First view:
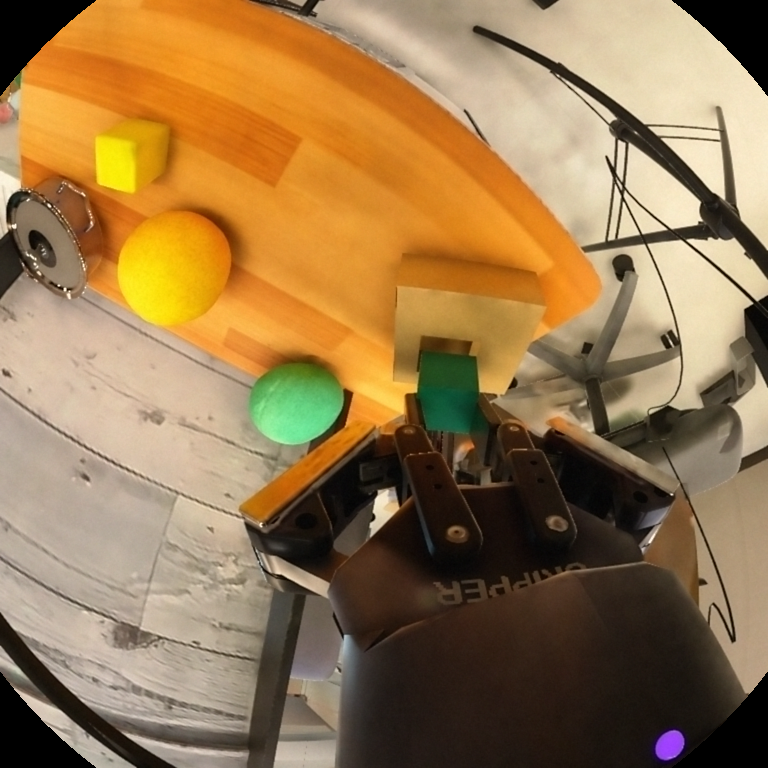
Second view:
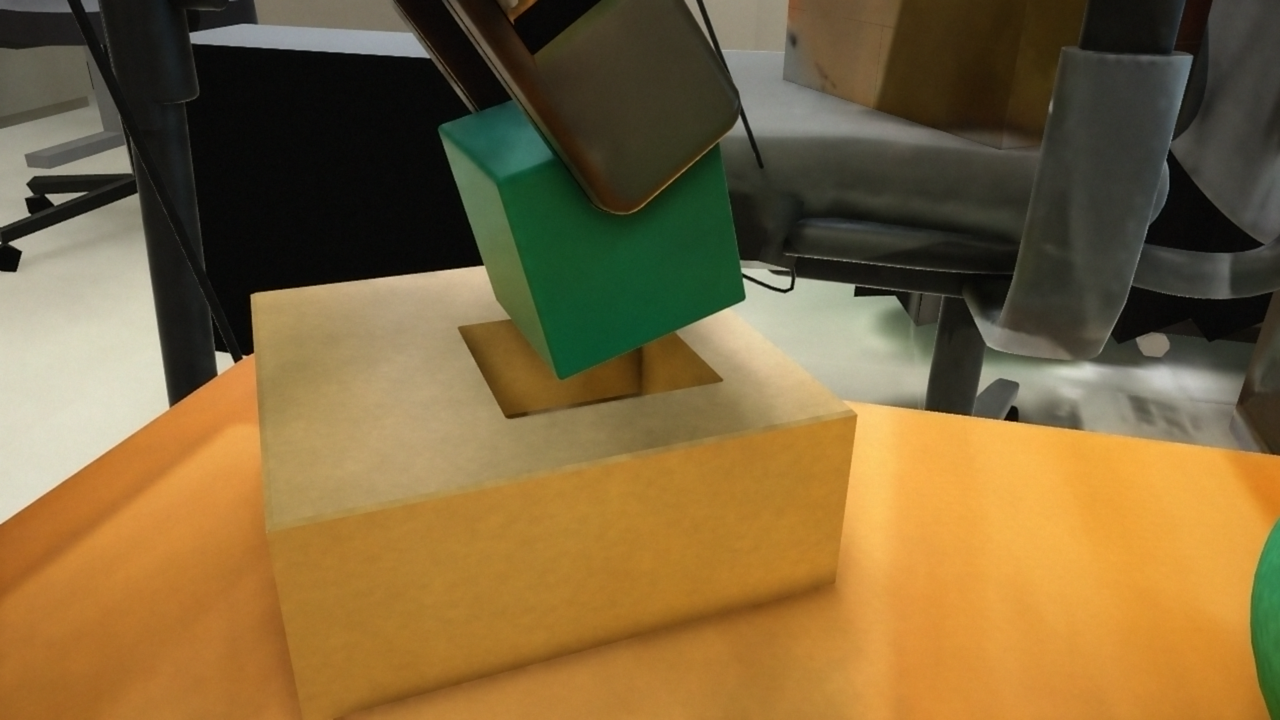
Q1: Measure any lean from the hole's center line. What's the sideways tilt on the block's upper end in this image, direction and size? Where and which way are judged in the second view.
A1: Left, 13.1°
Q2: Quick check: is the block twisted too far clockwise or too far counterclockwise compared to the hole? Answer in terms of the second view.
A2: counterclockwise
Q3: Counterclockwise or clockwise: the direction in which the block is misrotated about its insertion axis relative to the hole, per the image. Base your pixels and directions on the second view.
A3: counterclockwise
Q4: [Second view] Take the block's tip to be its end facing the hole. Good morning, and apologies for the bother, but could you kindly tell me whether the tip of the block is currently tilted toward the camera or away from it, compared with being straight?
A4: Away
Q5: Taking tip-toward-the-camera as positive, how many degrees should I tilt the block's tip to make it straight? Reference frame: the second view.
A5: 6.8 degrees
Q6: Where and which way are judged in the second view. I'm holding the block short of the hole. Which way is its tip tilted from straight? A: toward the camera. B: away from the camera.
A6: B
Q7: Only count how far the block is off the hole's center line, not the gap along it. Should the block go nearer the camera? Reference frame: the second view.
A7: Yes
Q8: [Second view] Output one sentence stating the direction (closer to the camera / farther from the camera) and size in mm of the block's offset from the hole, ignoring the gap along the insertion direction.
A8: The block is 2.5 mm farther from the camera.
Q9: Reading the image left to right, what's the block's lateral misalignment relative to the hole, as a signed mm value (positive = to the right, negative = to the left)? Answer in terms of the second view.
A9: +4.8 mm
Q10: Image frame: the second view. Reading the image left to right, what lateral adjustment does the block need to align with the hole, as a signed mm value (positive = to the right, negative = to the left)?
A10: -4.8 mm
